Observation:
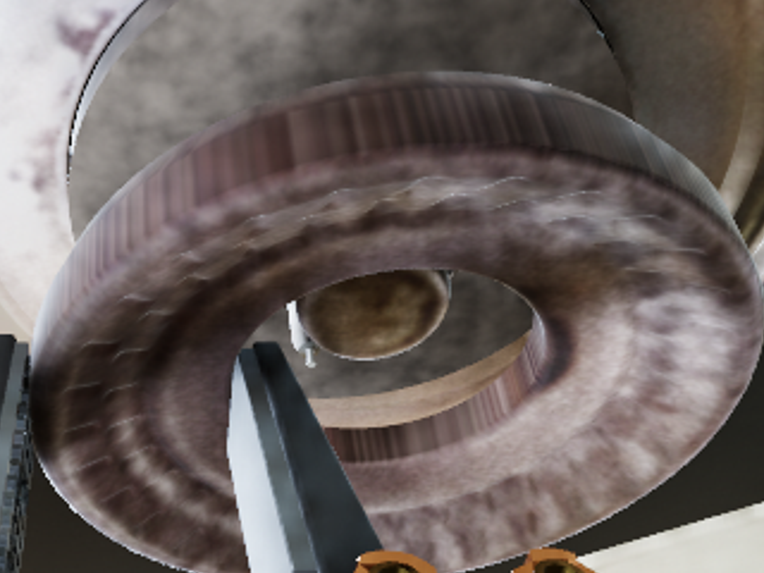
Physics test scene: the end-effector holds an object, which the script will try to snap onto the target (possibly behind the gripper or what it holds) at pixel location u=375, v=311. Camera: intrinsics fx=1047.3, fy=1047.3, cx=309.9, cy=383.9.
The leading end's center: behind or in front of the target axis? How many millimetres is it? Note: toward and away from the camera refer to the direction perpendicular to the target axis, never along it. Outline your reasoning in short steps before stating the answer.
Leading end at x=382, y=341, target at x=375, y=311
Gap along the axis ≈ 5.2 mm
Pushed straight on, it lands at x=378, y=320
Its miss has a component of 9.6 px away from the viewer
Scale that way ≈ 3.88 px/mm
Offset = 9.6 / 3.88 = 2.5 mm
Final answer: 2.5 mm behind
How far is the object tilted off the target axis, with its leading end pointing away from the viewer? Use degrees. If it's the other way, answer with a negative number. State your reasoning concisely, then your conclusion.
Leading end at x=382, y=341
10 mm back along its center line: x=391, y=385
If it were straight, that would be at x=391, y=382
The difference has a component of 3.3 px away from the viewer
At about 3.78 px/mm, that's 3.3 / 3.78 = 0.9 mm
Its rear end leans asin(0.9 / 10) = 5° that way, so its leading end points toward the viewer
Final answer: -5
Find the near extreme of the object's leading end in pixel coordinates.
x=328, y=79
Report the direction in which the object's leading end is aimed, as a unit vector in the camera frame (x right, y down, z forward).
[-0.11, -0.80, 0.59]
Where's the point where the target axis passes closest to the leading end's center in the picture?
x=379, y=331
